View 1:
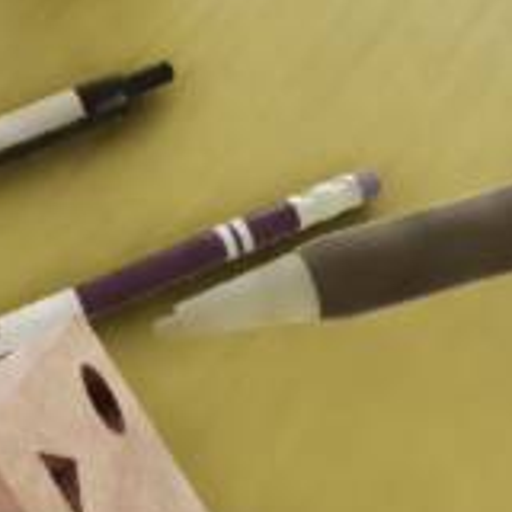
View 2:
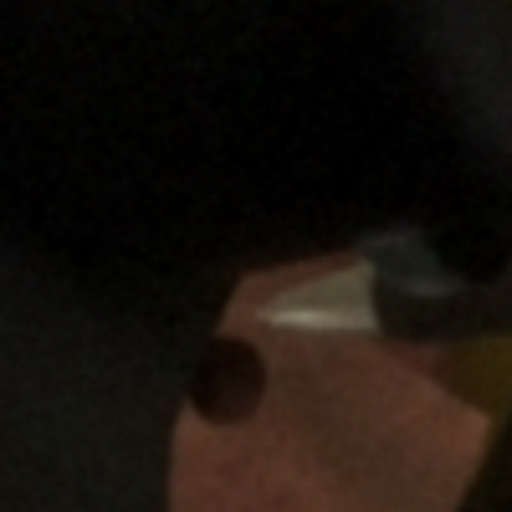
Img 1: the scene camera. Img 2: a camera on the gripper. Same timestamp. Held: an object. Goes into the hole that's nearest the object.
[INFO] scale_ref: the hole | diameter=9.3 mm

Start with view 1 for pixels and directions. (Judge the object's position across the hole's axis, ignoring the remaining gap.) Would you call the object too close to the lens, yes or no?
No
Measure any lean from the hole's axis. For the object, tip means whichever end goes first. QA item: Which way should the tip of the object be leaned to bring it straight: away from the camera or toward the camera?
The tip should be leaned 13° away from the camera.
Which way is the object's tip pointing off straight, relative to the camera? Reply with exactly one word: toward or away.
toward
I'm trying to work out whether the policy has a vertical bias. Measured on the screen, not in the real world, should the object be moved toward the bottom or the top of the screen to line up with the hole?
Bottom
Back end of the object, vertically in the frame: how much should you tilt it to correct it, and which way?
13°, up
